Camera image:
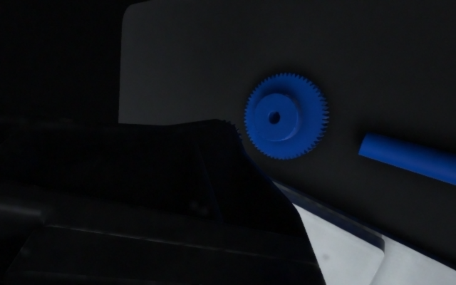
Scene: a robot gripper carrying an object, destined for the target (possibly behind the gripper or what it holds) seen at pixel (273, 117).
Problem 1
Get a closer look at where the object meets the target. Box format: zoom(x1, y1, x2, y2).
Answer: zoom(180, 70, 310, 200)
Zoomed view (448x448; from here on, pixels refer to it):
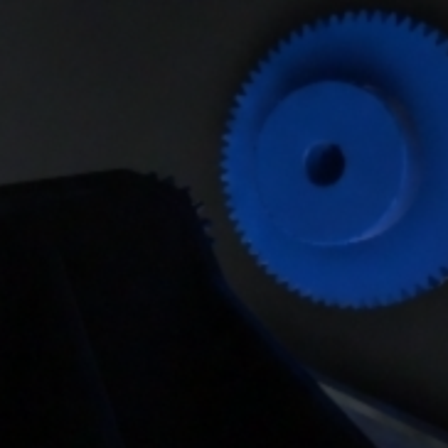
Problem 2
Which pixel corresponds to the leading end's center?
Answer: [157, 234]
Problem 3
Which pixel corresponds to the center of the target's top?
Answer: [323, 163]
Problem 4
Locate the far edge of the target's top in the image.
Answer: [251, 170]
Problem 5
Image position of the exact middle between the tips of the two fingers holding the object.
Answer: [117, 240]
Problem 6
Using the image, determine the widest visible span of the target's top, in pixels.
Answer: 167
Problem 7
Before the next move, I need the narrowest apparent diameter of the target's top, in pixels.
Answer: 153
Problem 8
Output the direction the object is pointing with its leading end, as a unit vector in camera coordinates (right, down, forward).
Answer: [0.47, -0.32, 0.82]
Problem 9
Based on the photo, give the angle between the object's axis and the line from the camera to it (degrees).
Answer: 35
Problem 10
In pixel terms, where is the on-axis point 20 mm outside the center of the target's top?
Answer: [274, 163]
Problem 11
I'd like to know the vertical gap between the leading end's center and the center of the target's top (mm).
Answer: 38
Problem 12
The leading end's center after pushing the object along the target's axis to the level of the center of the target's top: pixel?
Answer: [266, 220]
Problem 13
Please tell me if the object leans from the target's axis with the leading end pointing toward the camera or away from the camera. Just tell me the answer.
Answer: Away
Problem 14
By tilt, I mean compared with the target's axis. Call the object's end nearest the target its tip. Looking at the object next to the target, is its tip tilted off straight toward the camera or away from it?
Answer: Its tip is tilted off away from the camera.
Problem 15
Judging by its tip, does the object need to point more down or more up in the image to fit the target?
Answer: down
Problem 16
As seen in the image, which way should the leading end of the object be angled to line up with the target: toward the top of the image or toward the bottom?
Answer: bottom
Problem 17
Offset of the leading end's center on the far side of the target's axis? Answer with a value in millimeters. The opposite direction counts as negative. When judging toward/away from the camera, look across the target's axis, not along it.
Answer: +14
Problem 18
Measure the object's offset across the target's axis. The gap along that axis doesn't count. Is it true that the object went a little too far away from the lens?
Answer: Yes
